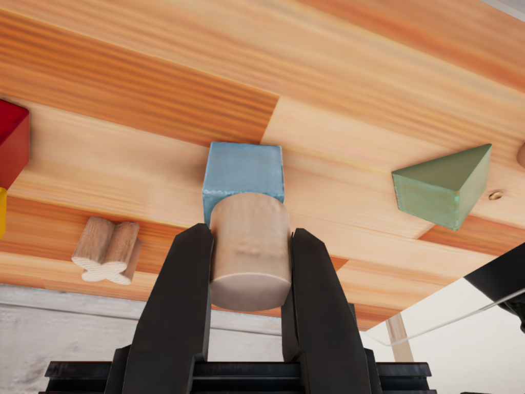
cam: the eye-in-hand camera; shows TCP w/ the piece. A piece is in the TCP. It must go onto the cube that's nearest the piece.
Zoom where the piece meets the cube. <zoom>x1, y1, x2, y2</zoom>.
<zoom>140, 140, 330, 330</zoom>
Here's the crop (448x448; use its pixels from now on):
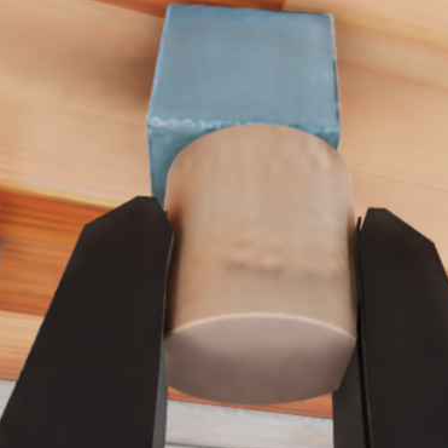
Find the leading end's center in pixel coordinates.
(259,182)
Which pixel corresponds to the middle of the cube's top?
(239,188)
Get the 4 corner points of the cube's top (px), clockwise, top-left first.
(143,119), (343,131), (317,244), (152,236)
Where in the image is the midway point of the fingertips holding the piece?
(258,247)
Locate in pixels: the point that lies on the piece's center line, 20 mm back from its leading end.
(258,295)
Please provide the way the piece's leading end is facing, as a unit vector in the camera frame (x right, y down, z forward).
[-0.02, -0.76, 0.65]
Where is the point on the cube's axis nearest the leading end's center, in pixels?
(239,191)
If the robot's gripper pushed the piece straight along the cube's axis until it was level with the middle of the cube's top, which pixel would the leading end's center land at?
(259,179)
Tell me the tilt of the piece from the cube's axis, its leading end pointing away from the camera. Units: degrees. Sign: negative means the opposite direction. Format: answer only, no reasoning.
-1.0
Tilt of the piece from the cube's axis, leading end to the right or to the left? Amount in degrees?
0.8 degrees left
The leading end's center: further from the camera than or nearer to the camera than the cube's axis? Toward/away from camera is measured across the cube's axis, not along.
Nearer
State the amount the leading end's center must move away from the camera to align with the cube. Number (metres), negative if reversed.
+0.0026
